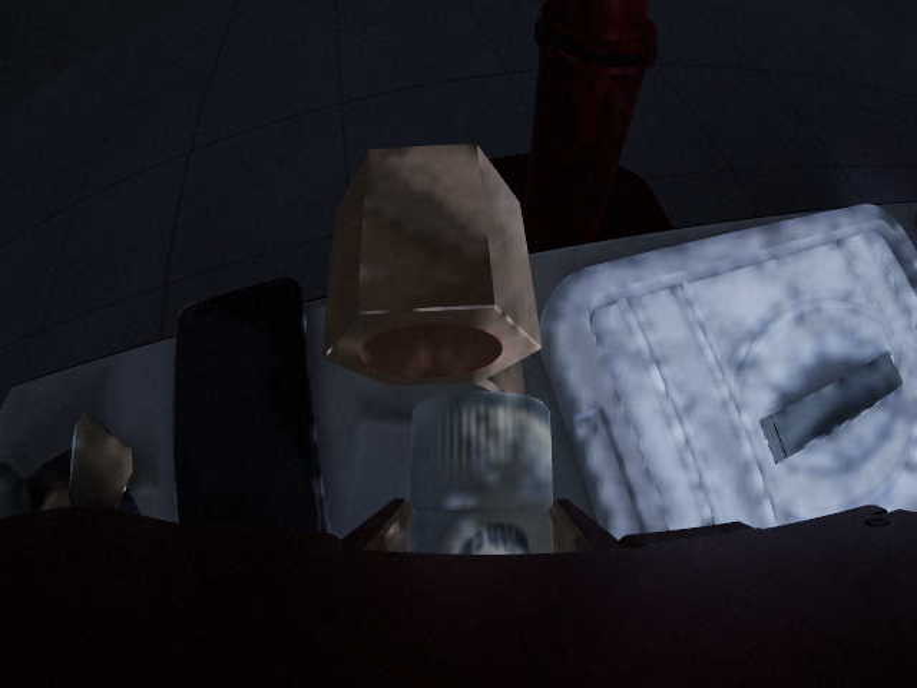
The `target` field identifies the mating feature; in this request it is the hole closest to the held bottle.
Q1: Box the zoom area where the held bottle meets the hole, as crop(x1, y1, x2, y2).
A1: crop(290, 190, 700, 600)
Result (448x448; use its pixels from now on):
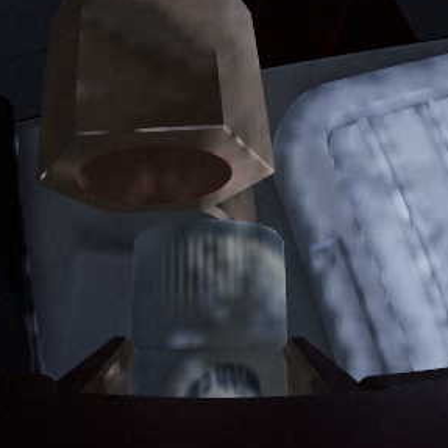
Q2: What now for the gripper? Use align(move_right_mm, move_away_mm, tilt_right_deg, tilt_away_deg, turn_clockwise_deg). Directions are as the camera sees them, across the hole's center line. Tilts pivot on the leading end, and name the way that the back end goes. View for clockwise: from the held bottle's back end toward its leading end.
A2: align(-14.5, -3.1, 4, 0, 0)
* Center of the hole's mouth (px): (154, 179)
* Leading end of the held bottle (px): (208, 238)
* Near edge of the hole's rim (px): (148, 145)
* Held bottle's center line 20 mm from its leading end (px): (208, 309)
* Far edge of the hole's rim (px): (159, 204)
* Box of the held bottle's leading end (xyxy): [135, 217, 281, 254]
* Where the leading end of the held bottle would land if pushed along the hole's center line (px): (204, 180)
